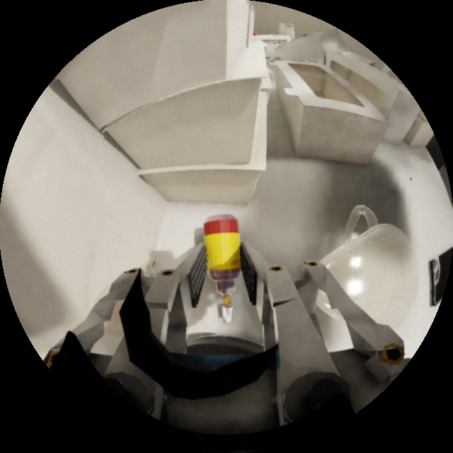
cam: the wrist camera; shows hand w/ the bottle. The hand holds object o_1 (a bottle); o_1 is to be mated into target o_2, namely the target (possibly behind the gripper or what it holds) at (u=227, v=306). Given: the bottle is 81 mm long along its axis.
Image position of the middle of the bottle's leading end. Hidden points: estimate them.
(227, 303)
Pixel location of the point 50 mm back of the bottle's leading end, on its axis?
(222, 250)
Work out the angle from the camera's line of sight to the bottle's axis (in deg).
72 degrees
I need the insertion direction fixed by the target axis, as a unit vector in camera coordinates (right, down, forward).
[-0.01, 0.97, -0.25]
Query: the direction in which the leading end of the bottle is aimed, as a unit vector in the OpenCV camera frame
[0.08, 0.98, -0.18]
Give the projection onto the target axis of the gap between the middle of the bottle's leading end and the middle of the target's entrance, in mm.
5.5 mm
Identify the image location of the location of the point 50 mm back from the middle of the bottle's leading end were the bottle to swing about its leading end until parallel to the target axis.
(227, 250)
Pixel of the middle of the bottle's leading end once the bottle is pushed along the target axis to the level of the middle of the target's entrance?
(227, 308)
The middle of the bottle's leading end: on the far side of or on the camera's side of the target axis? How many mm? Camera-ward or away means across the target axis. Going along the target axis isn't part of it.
Hard to tell from this view: somewhere between 17.0 mm to the camera's side and 0.0 mm. I'd look again from closer, or from another side.
